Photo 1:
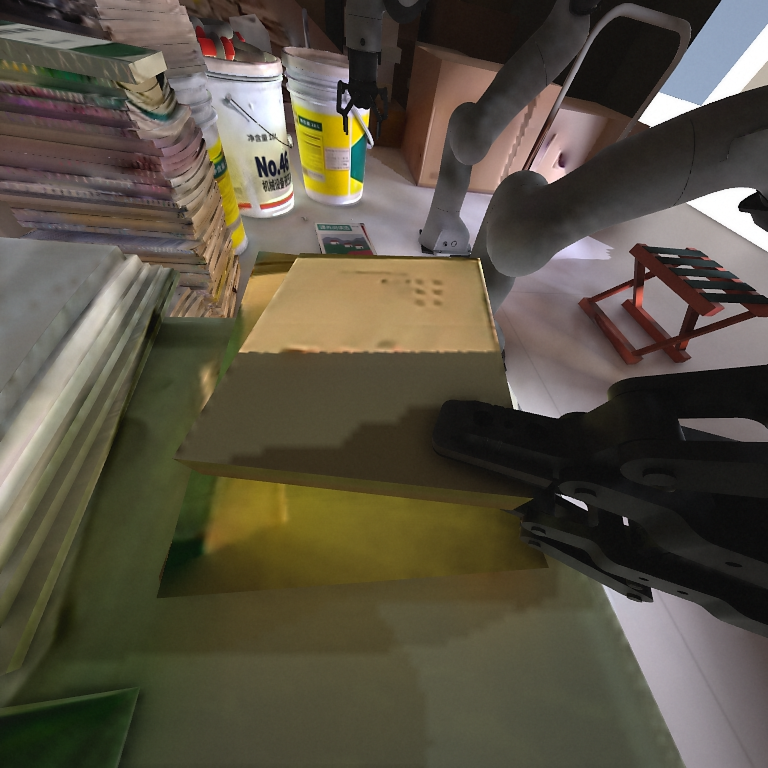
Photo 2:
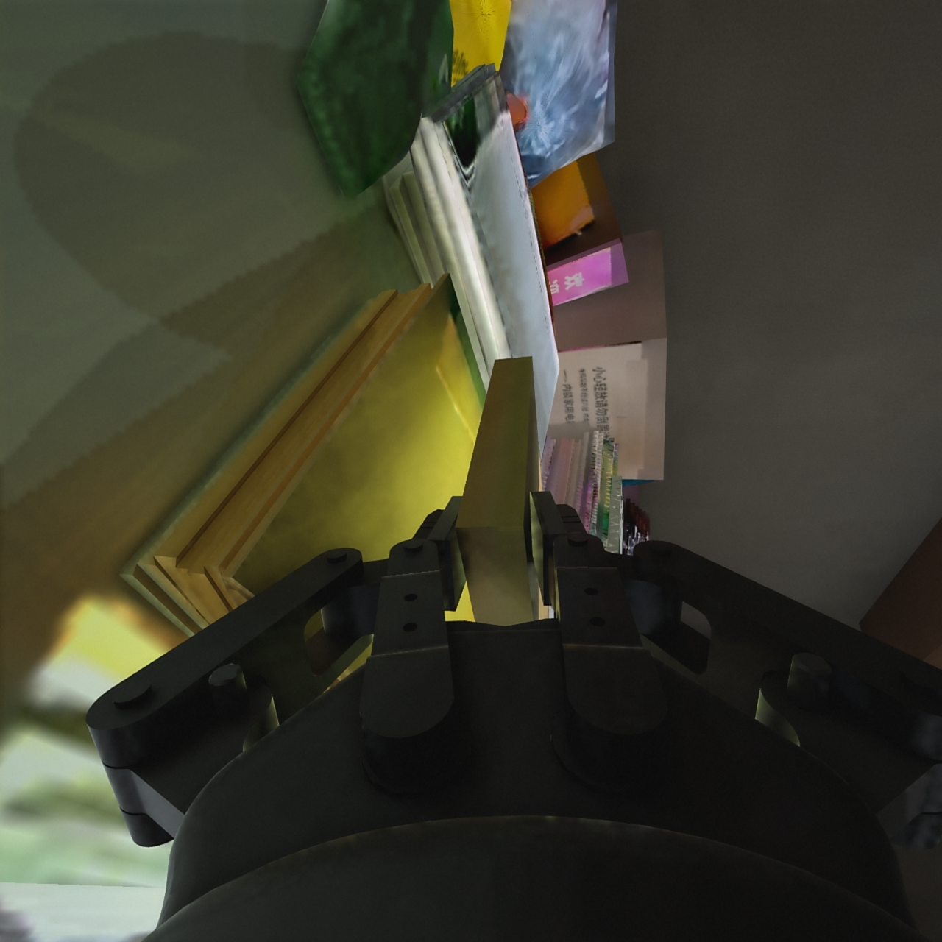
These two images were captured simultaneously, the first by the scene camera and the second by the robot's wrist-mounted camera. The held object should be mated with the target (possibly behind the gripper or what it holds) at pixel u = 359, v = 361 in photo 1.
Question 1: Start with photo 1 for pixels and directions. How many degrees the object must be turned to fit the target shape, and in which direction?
11° counterclockwise
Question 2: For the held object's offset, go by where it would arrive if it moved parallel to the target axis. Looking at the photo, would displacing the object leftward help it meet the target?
Yes
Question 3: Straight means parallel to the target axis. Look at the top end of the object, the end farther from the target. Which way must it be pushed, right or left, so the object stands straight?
Right
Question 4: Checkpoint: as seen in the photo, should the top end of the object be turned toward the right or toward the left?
right
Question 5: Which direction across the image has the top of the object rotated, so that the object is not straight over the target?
Left
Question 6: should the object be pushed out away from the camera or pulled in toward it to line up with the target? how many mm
pushed out away from the camera, 7.9 mm
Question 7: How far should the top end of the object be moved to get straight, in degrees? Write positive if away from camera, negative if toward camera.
-4°
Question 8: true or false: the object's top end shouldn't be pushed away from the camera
true
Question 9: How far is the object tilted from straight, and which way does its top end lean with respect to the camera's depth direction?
4 degrees, top end away from the camera
